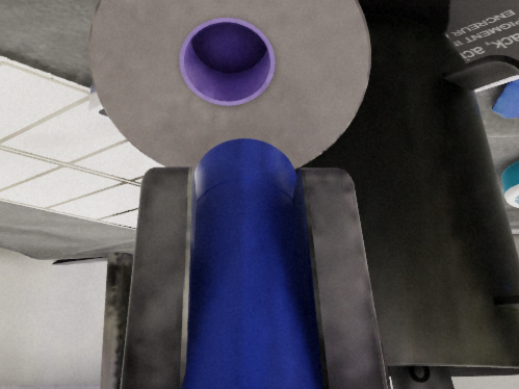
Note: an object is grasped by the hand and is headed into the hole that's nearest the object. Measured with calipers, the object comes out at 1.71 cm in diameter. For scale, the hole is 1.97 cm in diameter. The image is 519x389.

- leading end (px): (245,182)
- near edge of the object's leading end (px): (248,137)
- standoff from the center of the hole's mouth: 40.4 mm
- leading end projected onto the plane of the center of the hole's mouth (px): (248,76)
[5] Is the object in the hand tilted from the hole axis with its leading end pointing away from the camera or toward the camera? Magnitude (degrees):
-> away, 0.2°
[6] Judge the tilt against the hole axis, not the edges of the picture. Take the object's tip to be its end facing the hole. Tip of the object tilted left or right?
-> Left
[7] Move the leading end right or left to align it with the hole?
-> left
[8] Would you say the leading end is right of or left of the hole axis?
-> right
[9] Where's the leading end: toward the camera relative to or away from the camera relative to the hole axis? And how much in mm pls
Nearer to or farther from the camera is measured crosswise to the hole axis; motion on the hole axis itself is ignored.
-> away, 3.1 mm
